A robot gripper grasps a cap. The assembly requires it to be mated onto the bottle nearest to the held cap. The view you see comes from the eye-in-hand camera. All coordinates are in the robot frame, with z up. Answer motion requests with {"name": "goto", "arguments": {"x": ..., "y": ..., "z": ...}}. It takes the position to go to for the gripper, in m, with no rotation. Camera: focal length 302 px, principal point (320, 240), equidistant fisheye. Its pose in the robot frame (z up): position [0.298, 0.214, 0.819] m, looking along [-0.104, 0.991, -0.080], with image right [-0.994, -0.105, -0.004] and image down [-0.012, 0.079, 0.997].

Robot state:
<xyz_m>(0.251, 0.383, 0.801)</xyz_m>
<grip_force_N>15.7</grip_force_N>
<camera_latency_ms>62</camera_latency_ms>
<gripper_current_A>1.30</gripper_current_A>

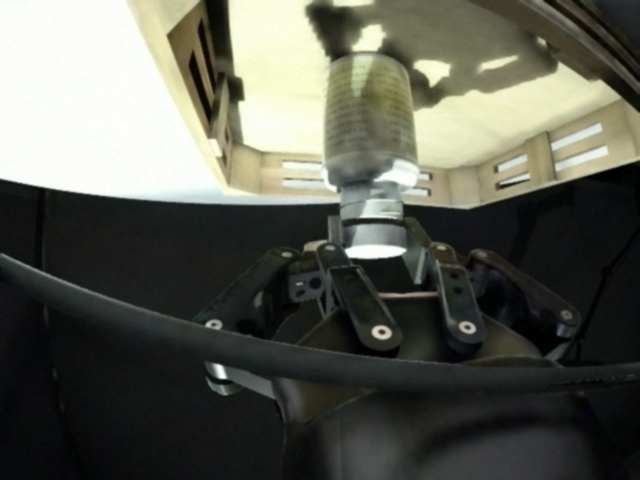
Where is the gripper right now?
(0.251, 0.383, 0.801)
